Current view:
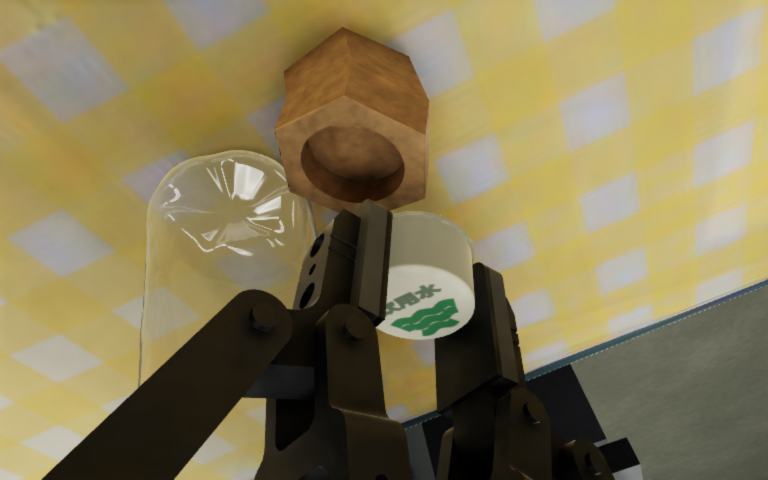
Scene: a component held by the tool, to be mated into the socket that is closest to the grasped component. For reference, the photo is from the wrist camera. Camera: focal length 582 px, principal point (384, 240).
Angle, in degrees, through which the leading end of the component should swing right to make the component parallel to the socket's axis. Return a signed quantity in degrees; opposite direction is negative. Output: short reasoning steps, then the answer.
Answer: Leading end at (416, 252)
10 mm back along its center line: (414, 280)
If it were straight, that would be at (412, 282)
The difference has a component of 1.4 px right
At about 3.81 px/mm, that's 1.4 / 3.81 = 0.4 mm
Its back end leans asin(0.4 / 10) = 2° that way, so its leading end points left
Final answer: 2
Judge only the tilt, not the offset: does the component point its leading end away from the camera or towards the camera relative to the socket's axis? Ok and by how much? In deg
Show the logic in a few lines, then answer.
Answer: Leading end at (416, 252)
10 mm back along its center line: (414, 280)
If it were straight, that would be at (412, 282)
The difference has a component of 1.6 px towards the camera
At about 2.26 px/mm, that's 1.6 / 2.26 = 0.7 mm
Its back end leans asin(0.7 / 10) = 4° that way, so its leading end points away from the camera
Final answer: 4° away
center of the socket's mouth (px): (352, 166)
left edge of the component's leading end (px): (358, 244)
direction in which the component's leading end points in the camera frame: [0.08, -0.72, 0.69]
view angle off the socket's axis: 44°
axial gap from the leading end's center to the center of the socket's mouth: 31.1 mm
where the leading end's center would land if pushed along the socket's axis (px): (424, 174)
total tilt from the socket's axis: 5°
